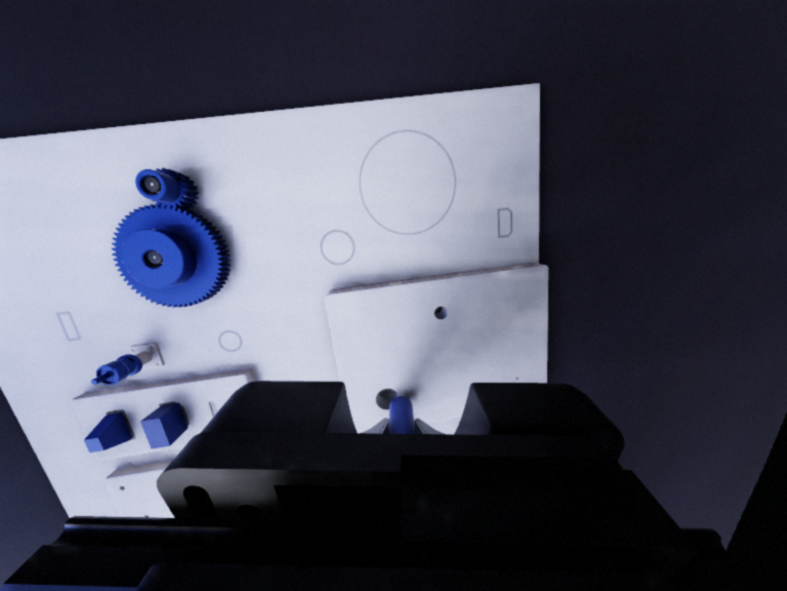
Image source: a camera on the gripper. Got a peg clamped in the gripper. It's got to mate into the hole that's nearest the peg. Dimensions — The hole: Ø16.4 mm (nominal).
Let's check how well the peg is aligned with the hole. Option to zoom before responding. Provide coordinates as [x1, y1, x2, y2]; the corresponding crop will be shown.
[340, 370, 450, 480]
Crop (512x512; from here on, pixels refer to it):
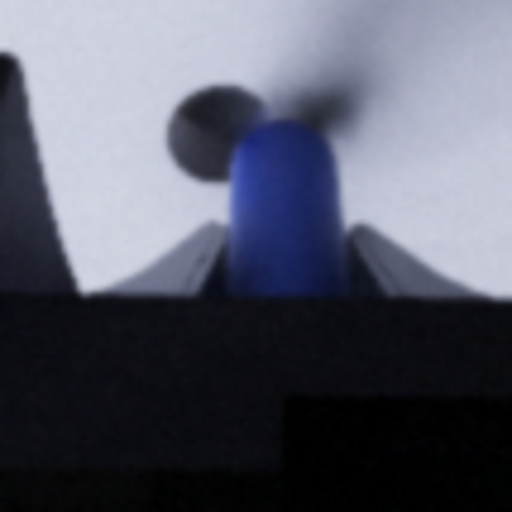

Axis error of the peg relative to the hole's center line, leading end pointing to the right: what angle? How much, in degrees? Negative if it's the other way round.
4

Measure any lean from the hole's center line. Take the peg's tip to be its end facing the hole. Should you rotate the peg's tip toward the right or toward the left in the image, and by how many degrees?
Toward the left, 4°

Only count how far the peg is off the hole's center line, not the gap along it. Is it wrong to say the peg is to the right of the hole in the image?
No

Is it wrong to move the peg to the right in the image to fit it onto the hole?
Yes

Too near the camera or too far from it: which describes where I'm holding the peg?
Too far from it.

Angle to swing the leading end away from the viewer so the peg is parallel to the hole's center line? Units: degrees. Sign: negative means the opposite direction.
-10

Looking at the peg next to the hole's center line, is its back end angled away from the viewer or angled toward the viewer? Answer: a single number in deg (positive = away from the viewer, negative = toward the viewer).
-10

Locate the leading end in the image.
(284, 169)

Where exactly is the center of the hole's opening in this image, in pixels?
(222, 135)

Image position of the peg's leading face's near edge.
(279, 117)

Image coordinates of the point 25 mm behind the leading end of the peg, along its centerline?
(286, 268)

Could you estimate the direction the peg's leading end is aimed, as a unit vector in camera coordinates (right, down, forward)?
[0.02, -0.05, 1.00]

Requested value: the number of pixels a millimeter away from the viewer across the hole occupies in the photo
5.8

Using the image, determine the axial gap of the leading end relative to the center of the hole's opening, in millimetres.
6.4 mm

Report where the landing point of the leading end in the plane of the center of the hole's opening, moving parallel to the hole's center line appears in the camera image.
(280, 142)

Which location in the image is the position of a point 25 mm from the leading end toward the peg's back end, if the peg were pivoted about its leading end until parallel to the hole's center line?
(304, 297)
